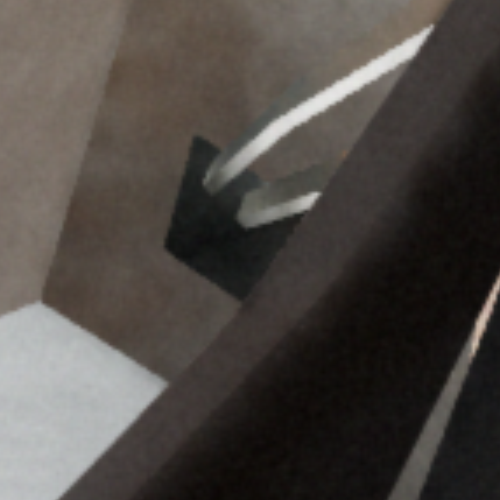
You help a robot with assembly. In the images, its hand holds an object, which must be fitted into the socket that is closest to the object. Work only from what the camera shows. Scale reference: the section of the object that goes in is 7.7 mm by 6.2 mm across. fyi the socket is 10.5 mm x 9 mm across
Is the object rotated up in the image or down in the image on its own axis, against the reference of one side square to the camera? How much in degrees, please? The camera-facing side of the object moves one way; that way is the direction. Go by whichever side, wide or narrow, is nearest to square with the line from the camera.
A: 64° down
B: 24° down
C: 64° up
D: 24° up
B
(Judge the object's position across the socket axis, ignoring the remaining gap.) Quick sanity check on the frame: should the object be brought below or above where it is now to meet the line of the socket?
Below
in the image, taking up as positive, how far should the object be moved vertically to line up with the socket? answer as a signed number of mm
-2.3 mm
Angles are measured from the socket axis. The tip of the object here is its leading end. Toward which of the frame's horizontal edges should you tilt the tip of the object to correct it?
Toward the top edge
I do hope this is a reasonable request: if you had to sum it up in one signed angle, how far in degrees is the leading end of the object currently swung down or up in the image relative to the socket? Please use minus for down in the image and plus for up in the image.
-7°
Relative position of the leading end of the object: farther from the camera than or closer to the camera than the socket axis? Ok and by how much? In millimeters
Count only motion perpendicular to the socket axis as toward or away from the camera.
0.9 mm closer
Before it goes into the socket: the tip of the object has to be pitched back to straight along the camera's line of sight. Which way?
Away from the lens
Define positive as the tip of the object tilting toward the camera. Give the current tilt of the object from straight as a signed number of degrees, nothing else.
6
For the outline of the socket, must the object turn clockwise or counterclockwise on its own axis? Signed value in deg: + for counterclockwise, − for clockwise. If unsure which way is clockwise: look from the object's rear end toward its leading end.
15
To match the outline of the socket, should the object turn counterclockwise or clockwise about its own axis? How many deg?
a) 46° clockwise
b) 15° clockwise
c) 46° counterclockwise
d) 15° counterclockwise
d
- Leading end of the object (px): (229, 194)
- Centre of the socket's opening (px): (237, 229)
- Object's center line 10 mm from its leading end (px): (339, 128)
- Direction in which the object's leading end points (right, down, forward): [-0.72, 0.50, 0.48]
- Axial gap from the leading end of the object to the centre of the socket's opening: 1.4 mm
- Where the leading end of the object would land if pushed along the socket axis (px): (215, 200)
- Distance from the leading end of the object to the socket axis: 2.4 mm
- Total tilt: 9°
